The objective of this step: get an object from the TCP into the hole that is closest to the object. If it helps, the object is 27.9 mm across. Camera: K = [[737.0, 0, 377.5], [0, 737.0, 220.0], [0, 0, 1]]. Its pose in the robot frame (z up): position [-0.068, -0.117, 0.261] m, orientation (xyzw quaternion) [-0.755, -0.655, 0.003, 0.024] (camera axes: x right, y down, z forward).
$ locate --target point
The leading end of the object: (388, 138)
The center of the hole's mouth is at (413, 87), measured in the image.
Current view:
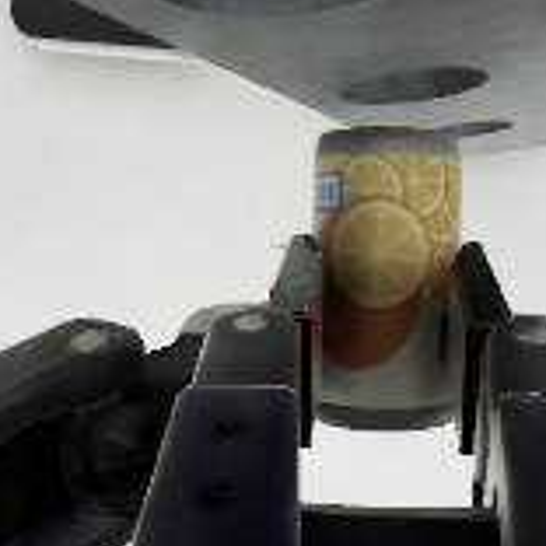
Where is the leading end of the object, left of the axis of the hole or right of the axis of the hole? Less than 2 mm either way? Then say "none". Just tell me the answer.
Left

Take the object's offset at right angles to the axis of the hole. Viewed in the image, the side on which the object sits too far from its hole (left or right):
Left
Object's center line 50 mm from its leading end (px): (382, 410)

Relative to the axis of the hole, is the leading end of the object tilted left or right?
Right

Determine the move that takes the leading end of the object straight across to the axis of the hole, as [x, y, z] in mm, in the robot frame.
[0.2, 6.2, -3.2]
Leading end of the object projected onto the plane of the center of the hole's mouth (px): (382, 87)
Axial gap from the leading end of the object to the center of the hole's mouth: 0.95 cm
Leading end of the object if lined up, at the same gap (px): (419, 137)
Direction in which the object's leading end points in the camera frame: [0.02, -1.00, 0.05]

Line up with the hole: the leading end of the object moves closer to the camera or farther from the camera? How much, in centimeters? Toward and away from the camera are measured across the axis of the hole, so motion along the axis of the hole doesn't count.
Hard to tell from this view: somewhere between 0.70 cm closer and 0.70 cm farther. A closer look or another angle would help.

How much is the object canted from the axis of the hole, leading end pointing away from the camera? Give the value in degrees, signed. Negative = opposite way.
+1

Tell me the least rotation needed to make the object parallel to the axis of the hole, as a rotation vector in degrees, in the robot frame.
[0, 0, 8]
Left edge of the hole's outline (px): (338, 97)
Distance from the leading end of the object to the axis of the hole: 0.70 cm
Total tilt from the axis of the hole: 8°
